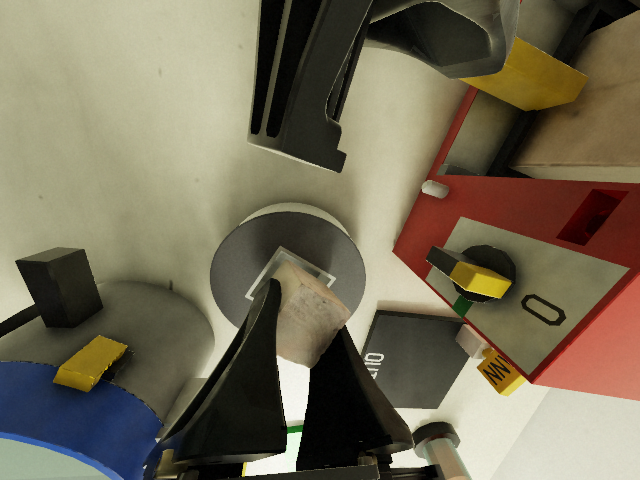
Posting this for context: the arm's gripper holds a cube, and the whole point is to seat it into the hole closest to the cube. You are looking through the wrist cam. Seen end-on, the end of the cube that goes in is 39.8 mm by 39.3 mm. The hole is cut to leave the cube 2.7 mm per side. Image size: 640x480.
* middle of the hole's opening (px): (290, 287)
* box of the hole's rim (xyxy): [249, 249, 331, 319]
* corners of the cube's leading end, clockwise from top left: (285, 257), (325, 283), (294, 326), (249, 305)
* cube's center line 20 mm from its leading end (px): (297, 308)
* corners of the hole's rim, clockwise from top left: (280, 249), (331, 279), (299, 319), (249, 295)
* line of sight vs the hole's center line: 35°
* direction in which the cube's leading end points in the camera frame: [-0.36, -0.21, 0.91]
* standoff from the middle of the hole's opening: 8.0 mm
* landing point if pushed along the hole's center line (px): (290, 287)
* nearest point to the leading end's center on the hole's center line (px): (289, 293)
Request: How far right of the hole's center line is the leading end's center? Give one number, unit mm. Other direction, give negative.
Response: 0.1
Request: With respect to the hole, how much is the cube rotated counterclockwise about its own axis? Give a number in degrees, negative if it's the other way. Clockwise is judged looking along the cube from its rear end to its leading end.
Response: -7
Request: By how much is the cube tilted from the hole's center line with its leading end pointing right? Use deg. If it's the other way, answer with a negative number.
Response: -15
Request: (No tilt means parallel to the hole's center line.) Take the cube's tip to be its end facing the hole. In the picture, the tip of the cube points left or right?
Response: left
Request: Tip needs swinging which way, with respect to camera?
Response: Toward the camera.
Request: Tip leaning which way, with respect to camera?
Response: Away from the camera.
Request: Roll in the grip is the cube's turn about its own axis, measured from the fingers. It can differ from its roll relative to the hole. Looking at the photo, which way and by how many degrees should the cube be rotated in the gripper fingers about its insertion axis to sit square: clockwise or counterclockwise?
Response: counterclockwise, 6°
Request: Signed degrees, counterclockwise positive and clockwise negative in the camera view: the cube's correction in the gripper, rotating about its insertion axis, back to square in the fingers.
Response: 6°
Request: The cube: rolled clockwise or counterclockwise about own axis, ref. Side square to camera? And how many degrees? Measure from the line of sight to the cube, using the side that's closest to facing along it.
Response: counterclockwise, 31°
